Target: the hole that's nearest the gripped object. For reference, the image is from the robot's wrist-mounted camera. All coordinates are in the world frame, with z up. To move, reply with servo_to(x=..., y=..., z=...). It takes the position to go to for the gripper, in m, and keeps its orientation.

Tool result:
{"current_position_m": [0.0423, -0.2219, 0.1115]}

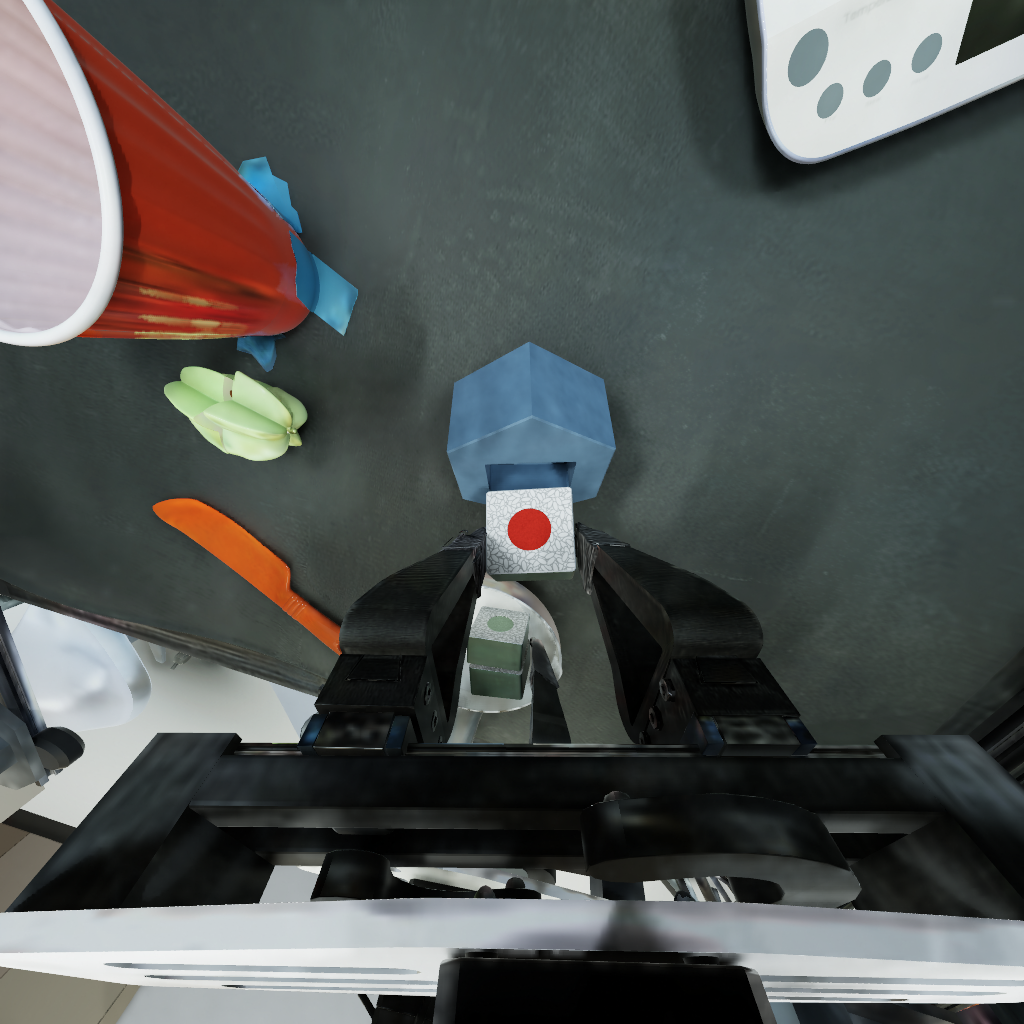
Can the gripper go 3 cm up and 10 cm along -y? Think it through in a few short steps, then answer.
Now at [0.0423, -0.2219, 0.1115]
Move by [0.0000, -0.1000, 0.0300]
x: 0.0423 + 0.0000 = 0.0423
y: -0.2219 - 0.1000 = -0.3219
z: 0.1115 + 0.0300 = 0.1415
Final answer: servo_to(x=0.0423, y=-0.3219, z=0.1415)
